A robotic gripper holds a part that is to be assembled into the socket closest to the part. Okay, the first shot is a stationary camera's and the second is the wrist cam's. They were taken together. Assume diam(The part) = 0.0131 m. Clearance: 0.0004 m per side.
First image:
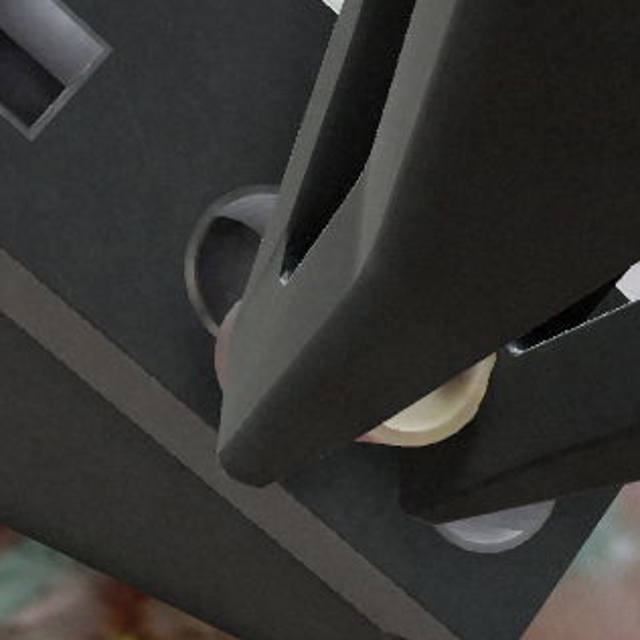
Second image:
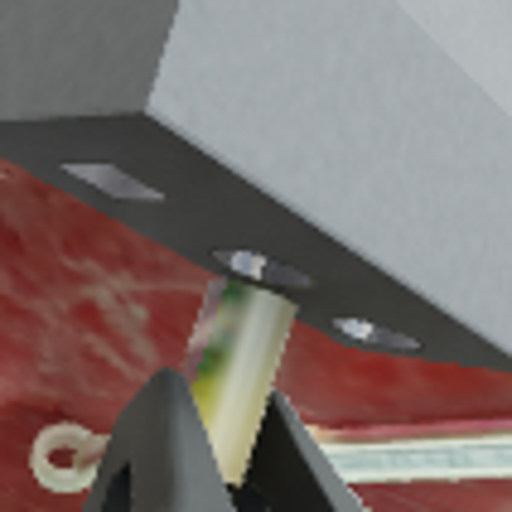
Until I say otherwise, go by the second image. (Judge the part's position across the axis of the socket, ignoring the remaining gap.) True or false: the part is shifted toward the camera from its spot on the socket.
False

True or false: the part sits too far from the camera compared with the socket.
True
